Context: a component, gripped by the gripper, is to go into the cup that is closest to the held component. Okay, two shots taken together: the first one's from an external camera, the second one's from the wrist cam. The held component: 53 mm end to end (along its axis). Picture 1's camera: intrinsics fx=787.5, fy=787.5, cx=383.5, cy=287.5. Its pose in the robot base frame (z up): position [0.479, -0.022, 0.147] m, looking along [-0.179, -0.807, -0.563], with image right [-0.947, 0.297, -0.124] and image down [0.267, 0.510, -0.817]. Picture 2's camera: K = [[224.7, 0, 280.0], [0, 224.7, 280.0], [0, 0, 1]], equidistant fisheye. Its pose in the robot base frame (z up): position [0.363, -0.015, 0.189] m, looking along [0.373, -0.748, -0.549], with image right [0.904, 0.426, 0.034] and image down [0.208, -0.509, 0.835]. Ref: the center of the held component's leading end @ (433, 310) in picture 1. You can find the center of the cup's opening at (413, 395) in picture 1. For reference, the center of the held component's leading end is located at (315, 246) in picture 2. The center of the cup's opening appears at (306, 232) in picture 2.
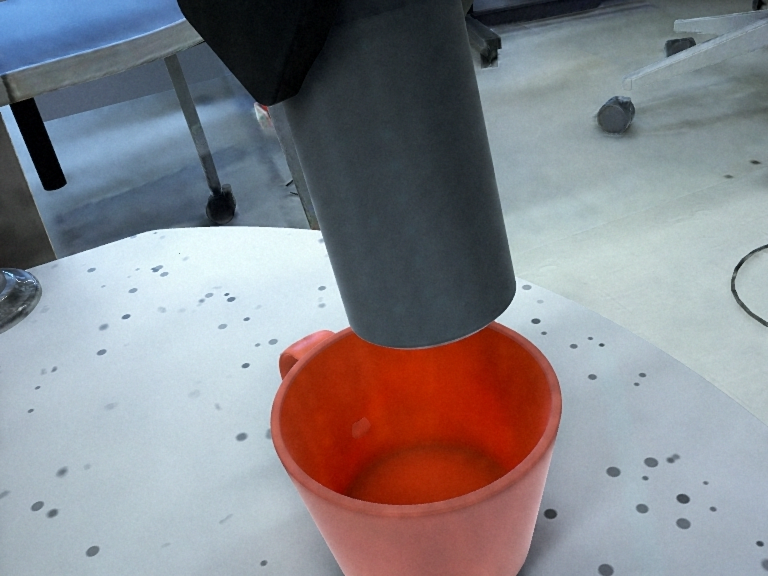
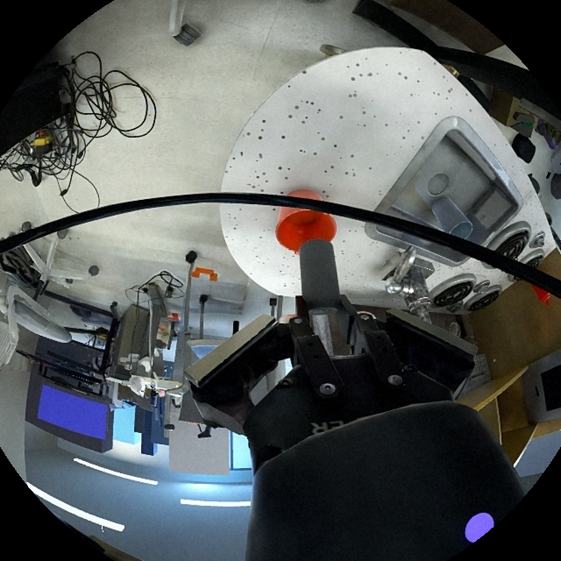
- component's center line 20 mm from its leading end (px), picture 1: (405, 198)
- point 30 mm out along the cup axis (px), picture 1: (395, 269)
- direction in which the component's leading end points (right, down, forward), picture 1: [0.24, 0.87, 0.43]
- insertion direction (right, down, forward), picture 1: [0.12, 0.82, 0.56]
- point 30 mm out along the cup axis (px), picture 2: (310, 257)
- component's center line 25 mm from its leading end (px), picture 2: (318, 275)
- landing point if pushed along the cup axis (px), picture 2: (311, 222)
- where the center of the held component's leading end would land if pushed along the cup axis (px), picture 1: (447, 435)

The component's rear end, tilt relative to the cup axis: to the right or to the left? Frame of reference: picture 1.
left

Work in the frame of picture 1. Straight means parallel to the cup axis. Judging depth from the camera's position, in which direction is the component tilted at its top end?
Away from the camera's position

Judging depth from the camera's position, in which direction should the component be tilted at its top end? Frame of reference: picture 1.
Toward the camera's position

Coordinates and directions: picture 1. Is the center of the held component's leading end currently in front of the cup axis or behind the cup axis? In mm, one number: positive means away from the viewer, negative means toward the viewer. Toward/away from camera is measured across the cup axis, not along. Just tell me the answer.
-12

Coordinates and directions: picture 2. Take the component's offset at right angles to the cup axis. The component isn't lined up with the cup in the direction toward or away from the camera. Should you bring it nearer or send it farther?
Farther

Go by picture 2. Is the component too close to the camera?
Yes.
